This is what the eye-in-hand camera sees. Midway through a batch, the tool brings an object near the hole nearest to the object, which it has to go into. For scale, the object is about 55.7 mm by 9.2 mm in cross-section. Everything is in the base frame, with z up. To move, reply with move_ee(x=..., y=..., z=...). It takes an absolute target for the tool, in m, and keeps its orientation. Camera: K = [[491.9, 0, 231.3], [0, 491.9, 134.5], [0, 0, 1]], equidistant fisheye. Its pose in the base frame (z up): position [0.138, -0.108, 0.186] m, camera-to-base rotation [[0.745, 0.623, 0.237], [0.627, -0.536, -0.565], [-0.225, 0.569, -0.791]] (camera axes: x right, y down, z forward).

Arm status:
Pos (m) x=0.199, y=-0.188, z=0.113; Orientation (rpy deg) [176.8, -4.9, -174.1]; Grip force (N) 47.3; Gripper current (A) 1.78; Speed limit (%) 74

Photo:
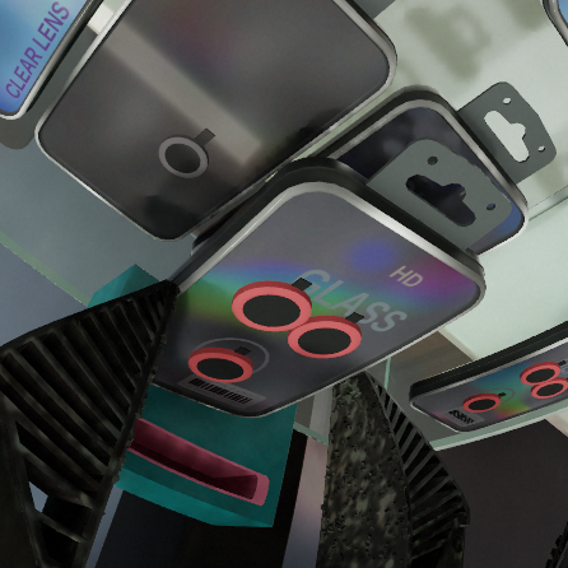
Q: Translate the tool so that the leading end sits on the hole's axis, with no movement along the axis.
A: move_ee(x=0.224, y=-0.188, z=0.129)
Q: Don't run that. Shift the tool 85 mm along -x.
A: move_ee(x=0.114, y=-0.188, z=0.113)
